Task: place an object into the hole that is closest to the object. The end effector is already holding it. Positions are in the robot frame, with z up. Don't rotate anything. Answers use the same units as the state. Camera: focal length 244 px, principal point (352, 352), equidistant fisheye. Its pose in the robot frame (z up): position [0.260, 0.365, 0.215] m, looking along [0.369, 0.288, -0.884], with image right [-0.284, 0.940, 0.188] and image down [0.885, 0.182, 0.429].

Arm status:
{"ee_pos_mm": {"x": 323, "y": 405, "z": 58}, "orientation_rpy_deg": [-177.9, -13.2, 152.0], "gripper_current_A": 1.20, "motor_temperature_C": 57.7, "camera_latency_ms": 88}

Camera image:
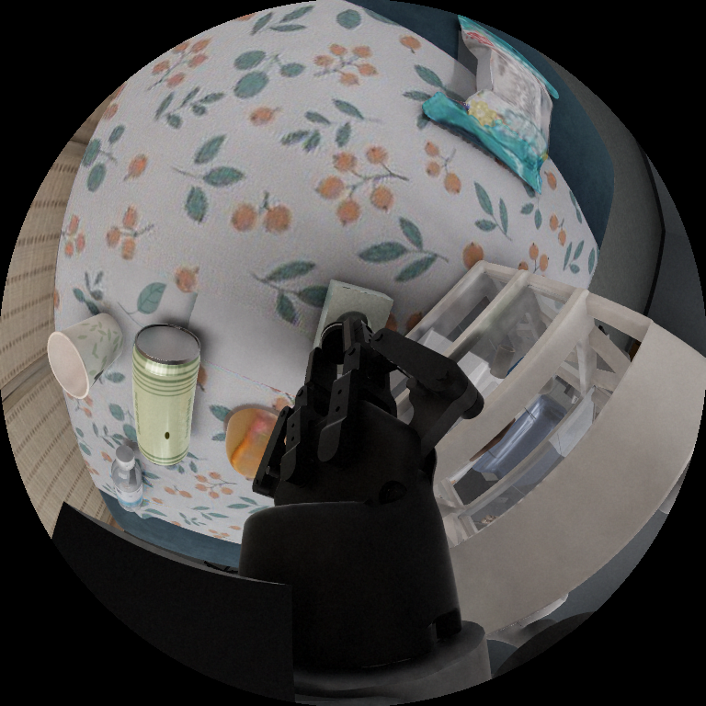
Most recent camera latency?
88 ms
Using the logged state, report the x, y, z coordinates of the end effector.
{"x": 323, "y": 405, "z": 58}
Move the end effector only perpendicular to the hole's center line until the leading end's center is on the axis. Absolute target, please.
{"x": 318, "y": 418, "z": 58}
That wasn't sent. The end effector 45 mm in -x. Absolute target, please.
{"x": 278, "y": 405, "z": 58}
